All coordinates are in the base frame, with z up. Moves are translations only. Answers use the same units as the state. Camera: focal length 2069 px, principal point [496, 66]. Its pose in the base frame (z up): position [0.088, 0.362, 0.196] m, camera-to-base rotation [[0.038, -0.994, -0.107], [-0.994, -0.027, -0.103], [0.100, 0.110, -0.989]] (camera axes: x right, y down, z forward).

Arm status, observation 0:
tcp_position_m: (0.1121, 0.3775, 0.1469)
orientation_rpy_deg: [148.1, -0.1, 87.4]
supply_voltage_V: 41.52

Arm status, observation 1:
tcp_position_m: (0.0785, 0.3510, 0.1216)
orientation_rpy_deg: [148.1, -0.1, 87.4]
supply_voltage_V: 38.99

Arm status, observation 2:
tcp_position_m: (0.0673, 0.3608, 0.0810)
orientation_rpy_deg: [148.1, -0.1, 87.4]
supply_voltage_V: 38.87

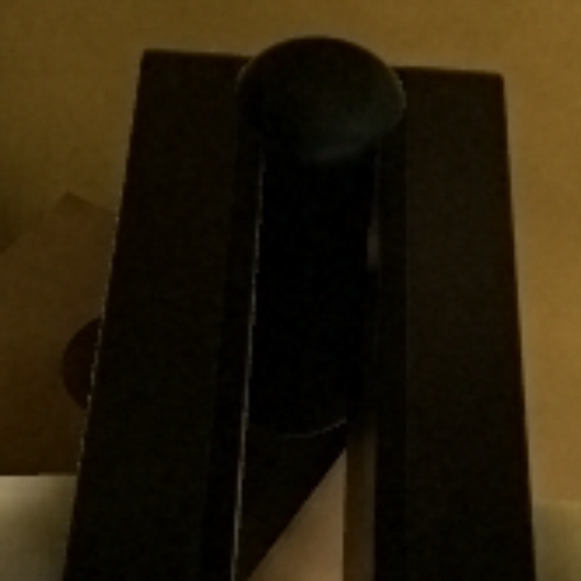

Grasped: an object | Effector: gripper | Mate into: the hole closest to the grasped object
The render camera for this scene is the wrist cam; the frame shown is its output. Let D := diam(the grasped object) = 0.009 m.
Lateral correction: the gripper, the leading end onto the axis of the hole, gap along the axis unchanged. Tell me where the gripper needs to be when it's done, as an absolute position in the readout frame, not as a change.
(0.0690, 0.3695, 0.0790)
